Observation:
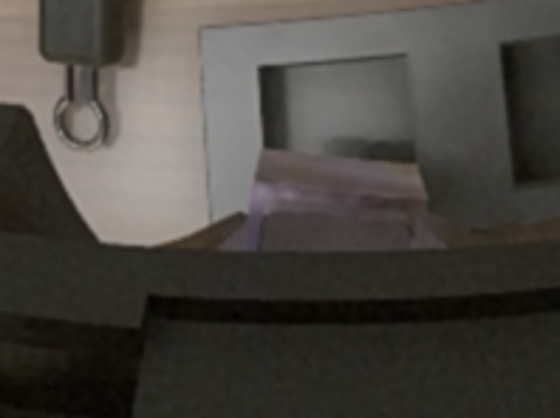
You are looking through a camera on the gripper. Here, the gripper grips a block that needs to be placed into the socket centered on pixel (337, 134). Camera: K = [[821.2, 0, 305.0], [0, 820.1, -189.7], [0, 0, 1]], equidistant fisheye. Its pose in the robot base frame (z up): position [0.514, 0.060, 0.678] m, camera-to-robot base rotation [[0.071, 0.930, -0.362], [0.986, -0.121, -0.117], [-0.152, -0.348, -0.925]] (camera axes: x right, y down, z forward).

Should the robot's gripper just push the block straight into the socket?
Not yet. Tilt the block's rear end 7° left and 16° up in the image, pivoting on its leading end. Turn it 13° counterclockwise, as seen from its rear end. Shift the block 19.3 mm up in the image. Then push it straight in.
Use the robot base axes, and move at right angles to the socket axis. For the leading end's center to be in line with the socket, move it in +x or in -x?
-x
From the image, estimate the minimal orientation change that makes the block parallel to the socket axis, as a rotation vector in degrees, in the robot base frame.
[6, -17, 0]
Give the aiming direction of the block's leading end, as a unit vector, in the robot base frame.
[-0.29, -0.10, -0.95]
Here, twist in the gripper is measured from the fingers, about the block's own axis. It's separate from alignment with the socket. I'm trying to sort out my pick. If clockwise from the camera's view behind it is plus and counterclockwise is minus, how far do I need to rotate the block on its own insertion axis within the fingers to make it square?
-7°
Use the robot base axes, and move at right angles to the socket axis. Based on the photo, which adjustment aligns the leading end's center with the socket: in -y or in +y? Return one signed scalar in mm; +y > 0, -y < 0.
1.9
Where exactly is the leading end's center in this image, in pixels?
(329, 226)
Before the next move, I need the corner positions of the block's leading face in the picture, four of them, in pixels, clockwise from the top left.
(260, 147), (417, 164), (394, 297), (244, 281)
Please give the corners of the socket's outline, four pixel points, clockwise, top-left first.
(257, 65), (406, 52), (419, 202), (267, 212)
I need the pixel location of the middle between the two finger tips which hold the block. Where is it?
(323, 229)
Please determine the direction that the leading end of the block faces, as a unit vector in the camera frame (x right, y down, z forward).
[0.02, 0.08, 1.00]
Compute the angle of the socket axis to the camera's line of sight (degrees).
7°
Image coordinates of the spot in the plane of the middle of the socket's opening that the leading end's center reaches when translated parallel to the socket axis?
(335, 219)
